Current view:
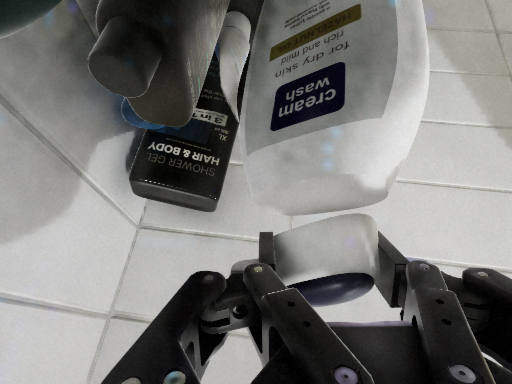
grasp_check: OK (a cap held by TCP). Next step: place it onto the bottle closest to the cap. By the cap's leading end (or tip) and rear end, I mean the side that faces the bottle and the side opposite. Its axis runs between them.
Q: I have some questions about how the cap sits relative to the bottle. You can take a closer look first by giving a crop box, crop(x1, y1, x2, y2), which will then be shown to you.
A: crop(190, 130, 440, 380)
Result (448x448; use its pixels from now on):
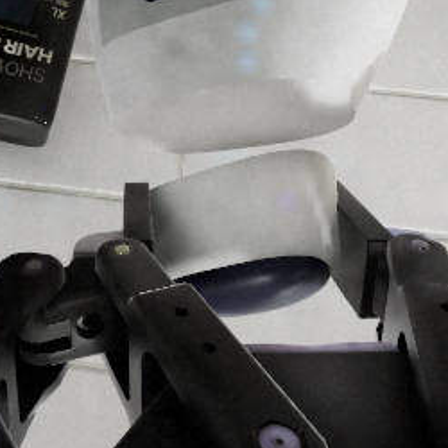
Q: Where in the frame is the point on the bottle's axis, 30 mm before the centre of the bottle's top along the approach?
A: (218, 240)
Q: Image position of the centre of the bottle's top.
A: (224, 121)
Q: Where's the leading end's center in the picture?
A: (230, 191)
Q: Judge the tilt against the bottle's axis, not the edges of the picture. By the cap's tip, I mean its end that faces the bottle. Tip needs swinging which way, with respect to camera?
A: Toward the camera.
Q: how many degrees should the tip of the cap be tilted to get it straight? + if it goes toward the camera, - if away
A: +6°
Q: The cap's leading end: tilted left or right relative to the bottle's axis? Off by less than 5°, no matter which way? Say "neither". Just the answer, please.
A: left
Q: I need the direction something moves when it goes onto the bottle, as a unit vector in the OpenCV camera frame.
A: [0.14, -0.88, 0.45]
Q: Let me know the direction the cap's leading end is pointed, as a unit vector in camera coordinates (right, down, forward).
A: [-0.01, -0.82, 0.57]
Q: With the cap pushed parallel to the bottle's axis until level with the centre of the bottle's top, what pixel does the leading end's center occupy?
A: (231, 169)
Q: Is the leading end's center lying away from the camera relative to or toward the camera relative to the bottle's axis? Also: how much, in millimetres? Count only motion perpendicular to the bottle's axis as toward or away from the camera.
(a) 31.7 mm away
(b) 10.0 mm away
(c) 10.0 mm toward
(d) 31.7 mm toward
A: a
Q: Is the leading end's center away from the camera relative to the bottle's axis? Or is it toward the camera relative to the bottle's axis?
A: away
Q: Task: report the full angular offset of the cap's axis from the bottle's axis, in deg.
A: 11°
